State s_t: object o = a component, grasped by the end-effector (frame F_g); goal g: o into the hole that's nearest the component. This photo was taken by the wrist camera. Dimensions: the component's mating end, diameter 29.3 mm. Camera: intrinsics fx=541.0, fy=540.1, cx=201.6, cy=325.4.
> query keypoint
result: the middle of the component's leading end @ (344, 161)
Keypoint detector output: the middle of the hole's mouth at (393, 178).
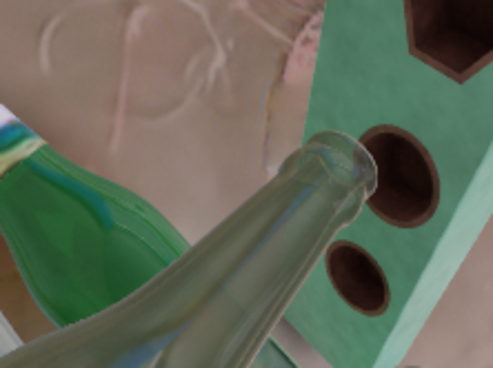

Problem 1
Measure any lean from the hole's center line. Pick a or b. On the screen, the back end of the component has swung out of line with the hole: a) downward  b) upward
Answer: a
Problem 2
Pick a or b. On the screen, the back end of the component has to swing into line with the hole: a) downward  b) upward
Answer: b
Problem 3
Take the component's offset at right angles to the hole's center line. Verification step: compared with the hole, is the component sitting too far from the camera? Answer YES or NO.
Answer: NO
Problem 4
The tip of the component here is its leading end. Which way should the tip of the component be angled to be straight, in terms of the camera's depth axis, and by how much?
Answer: Away from the camera, 4°
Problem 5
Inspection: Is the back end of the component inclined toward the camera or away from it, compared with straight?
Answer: The back end is inclined 4° away from the camera.
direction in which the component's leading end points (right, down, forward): [0.65, -0.73, 0.20]
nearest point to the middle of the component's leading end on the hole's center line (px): (353, 202)
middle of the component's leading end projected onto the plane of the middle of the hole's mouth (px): (386, 138)
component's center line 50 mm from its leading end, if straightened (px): (222, 230)
